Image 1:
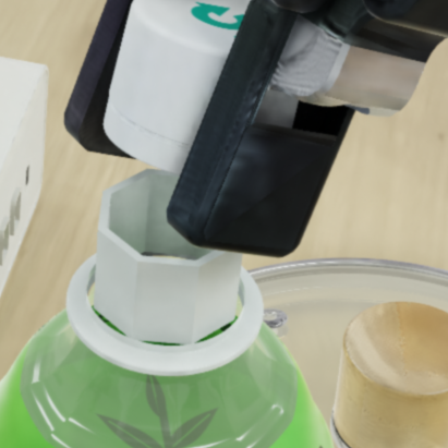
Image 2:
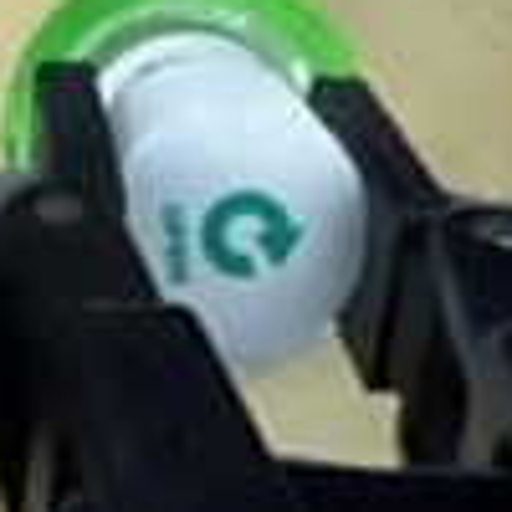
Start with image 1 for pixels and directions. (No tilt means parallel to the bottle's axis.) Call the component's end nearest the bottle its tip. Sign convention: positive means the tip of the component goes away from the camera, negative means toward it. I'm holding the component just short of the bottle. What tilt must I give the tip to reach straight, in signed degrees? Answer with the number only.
16
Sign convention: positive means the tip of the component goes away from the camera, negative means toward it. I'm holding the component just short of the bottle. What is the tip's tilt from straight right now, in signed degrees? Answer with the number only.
-16
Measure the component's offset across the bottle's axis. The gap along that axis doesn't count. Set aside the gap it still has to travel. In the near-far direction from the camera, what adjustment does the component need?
Move it nearer the camera.
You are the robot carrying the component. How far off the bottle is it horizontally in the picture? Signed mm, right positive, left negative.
+2.8 mm
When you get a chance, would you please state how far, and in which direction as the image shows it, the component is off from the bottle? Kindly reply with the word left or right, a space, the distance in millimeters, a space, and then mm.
right 2.8 mm
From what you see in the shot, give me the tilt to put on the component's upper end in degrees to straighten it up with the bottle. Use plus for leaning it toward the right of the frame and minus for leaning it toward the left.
-8°
